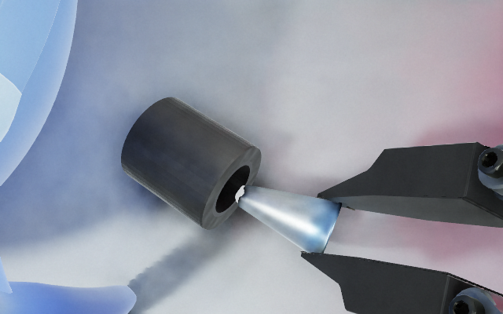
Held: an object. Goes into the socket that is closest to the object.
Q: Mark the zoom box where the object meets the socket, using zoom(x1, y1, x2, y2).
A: zoom(160, 70, 370, 280)
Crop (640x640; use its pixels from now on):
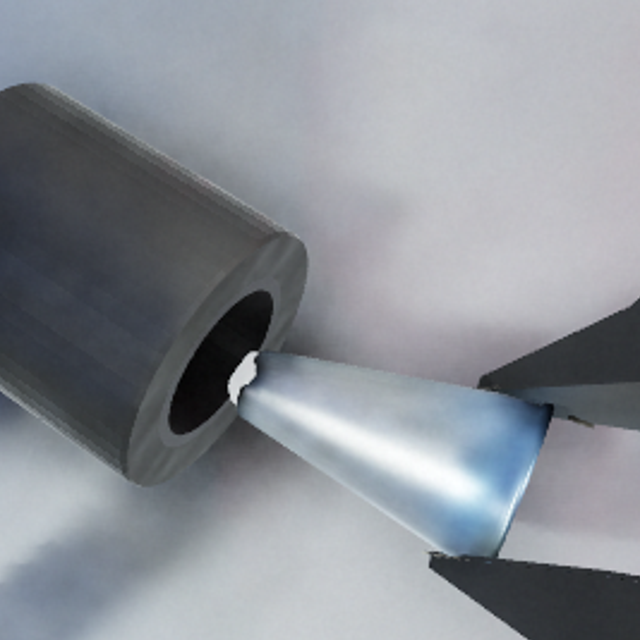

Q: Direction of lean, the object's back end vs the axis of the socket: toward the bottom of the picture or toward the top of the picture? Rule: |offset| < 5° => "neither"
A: up

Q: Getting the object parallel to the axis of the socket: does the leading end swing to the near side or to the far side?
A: far side

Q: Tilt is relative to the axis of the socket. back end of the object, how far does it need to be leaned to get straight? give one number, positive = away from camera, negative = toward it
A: -8°

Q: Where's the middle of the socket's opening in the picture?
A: (222, 363)

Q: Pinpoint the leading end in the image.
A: (234, 374)

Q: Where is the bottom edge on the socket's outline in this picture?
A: (174, 434)

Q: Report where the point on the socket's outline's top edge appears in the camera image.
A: (269, 292)

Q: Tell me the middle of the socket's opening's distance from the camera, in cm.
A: 14.6 cm

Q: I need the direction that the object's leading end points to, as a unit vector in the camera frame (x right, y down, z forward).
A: [-0.92, -0.36, 0.17]

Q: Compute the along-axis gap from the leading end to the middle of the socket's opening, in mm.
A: 1.7

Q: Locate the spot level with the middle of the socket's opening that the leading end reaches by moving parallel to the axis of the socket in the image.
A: (220, 365)

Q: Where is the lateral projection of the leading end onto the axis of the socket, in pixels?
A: (235, 371)
